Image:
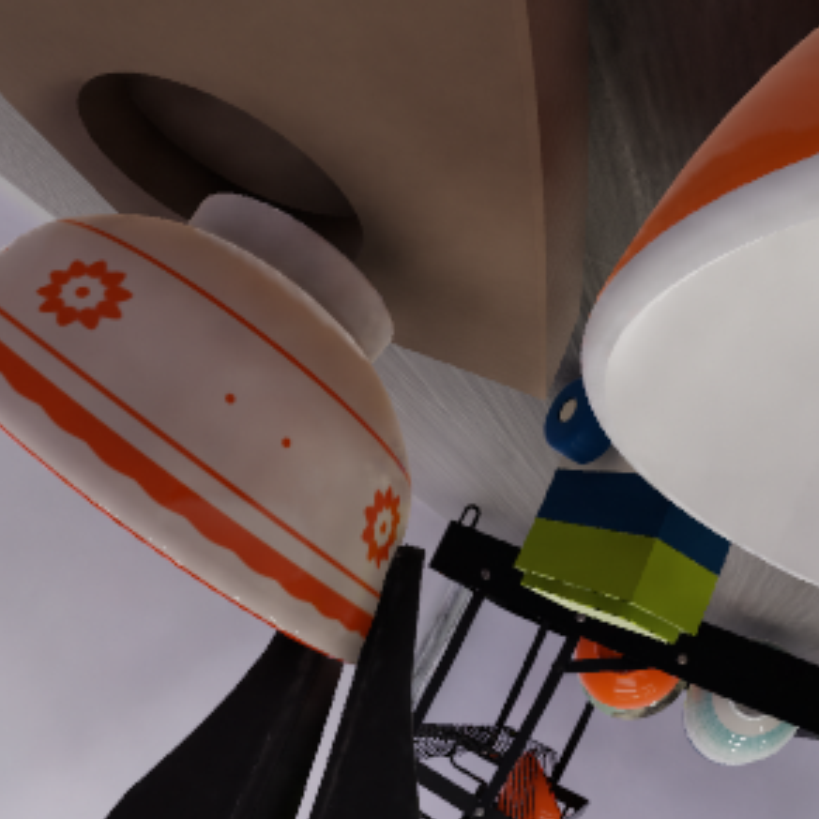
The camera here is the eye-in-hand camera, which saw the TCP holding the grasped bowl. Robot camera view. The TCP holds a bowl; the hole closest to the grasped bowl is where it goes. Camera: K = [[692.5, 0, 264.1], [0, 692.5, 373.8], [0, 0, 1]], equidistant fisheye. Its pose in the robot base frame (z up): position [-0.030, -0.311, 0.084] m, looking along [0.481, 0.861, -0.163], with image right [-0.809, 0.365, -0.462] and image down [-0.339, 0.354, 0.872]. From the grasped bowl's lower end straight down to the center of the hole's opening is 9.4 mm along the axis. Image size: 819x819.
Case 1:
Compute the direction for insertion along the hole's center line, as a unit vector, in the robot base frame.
[0.00, 0.00, -1.00]
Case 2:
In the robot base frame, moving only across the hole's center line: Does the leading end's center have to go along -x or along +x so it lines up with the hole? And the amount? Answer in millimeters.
+x, 20.9 mm
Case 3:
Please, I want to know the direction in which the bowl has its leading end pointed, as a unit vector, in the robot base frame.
[-0.11, 0.10, -0.99]
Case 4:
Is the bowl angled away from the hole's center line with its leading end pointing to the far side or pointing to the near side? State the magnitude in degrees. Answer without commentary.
Far side, 1 deg
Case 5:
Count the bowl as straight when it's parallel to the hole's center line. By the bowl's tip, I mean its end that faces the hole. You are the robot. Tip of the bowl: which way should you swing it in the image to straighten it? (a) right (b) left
b
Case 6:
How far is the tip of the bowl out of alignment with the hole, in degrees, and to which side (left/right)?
8 degrees, right
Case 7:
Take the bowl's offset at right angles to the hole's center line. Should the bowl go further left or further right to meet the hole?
left
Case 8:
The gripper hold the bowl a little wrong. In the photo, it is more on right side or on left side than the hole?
Right side
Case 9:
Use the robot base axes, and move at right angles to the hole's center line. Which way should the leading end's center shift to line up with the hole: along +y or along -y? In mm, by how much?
-y, 14.5 mm
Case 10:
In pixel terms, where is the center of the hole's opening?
(215, 180)
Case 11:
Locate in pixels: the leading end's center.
(296, 271)
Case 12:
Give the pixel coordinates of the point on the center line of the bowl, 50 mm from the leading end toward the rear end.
(156, 458)
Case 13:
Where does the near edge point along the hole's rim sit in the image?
(238, 108)
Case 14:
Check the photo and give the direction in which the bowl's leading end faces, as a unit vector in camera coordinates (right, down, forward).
[0.58, -0.79, 0.19]
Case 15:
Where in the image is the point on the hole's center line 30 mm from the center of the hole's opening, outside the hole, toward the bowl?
(146, 295)
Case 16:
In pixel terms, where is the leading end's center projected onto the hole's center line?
(194, 214)
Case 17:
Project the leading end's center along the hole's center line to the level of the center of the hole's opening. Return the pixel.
(315, 236)
